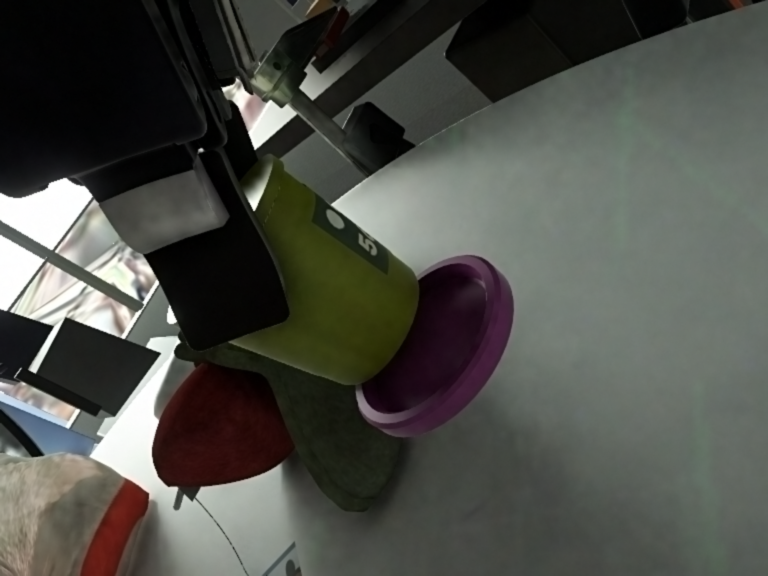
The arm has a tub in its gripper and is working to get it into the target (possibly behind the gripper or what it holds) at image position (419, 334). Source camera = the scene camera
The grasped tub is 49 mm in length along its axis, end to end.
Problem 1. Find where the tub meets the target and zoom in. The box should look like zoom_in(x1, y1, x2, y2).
zoom_in(220, 200, 520, 500)
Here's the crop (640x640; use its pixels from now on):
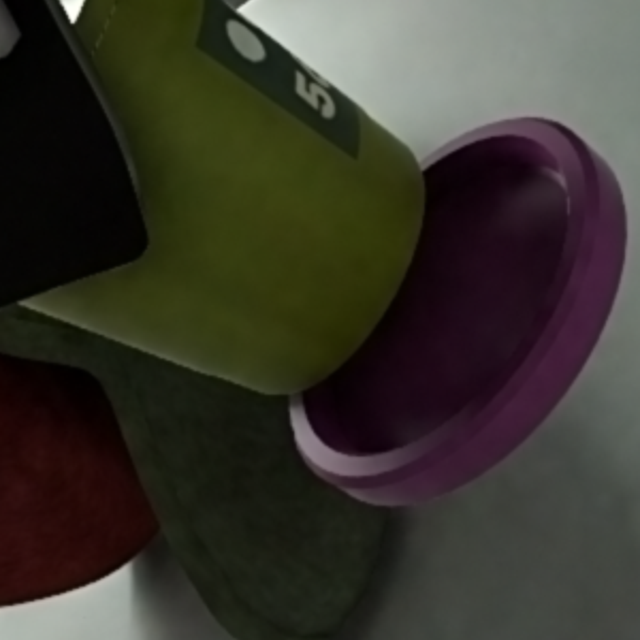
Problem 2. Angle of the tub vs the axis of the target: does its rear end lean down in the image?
yes
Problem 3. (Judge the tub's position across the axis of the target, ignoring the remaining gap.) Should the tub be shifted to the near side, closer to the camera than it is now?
Yes
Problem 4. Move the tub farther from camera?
No
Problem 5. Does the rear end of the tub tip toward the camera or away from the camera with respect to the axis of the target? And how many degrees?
away, 0.3 degrees
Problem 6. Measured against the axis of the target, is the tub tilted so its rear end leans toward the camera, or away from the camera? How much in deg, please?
away, 0.3 degrees
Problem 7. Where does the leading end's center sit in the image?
(333, 267)
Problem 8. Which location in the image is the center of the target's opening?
(425, 287)
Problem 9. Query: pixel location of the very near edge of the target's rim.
(514, 347)
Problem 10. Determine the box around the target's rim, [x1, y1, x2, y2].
[304, 140, 565, 452]
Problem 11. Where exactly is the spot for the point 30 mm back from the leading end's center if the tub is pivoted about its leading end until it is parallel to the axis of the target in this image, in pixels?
(151, 139)
